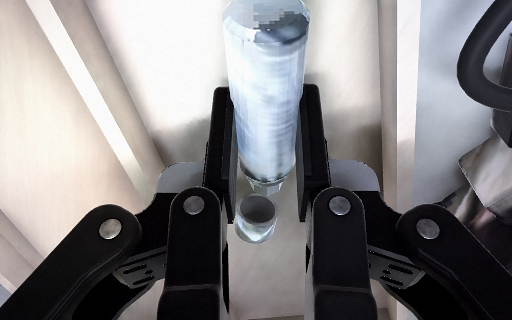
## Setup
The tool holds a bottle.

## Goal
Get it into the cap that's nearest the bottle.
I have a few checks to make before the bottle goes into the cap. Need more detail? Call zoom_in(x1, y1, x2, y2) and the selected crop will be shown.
zoom_in(170, 80, 380, 290)
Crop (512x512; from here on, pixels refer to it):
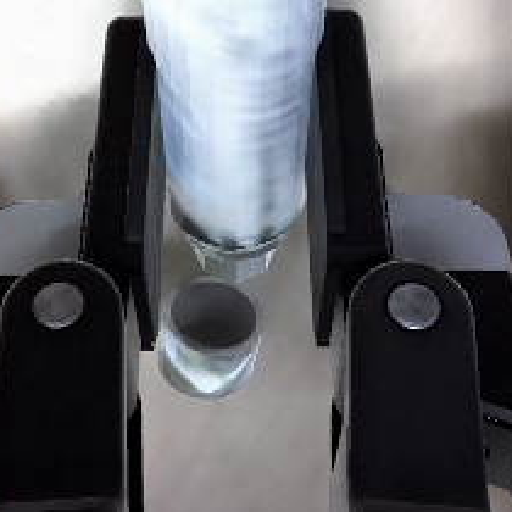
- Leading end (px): (234, 247)
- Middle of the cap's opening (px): (213, 314)
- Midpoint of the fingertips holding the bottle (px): (234, 64)
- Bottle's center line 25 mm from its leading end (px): (234, 152)
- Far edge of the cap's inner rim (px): (220, 282)
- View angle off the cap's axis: 40.6 deg
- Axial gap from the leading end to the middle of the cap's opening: 13.4 mm
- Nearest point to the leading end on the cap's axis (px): (224, 261)
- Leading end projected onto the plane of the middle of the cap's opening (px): (223, 300)
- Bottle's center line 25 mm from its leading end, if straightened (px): (259, 129)

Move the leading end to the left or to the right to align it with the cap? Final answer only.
Left

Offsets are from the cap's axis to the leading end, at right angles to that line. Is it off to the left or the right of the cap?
right

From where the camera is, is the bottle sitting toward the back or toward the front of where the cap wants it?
back

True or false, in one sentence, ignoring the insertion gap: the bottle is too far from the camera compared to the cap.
True, it is too far from the camera.

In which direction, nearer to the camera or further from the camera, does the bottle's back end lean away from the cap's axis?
Nearer
